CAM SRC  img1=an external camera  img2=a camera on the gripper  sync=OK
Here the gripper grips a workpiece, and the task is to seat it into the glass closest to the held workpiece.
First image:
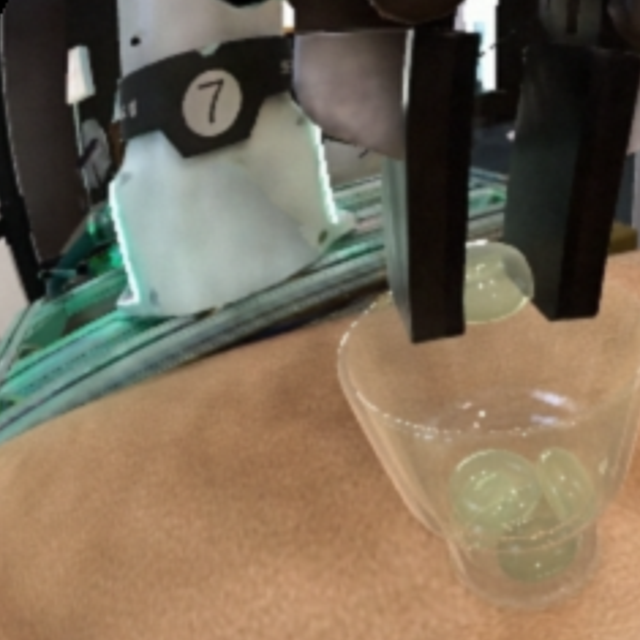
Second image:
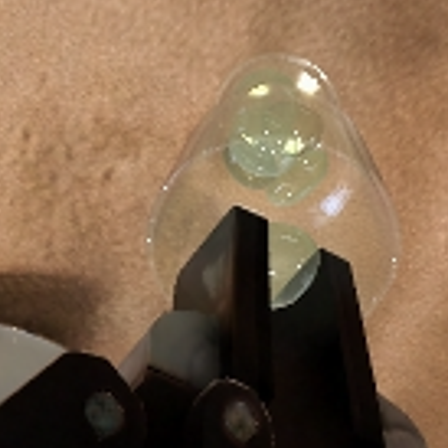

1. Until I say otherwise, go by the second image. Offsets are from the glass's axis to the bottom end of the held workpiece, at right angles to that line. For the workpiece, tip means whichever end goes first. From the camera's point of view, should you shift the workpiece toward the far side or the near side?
The far side
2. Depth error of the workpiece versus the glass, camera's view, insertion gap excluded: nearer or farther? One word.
nearer
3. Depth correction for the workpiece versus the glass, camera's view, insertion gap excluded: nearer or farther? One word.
farther
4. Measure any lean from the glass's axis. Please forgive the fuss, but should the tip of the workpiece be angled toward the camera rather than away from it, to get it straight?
No
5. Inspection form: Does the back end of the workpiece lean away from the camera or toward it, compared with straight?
The back end leans 2° away from the camera.
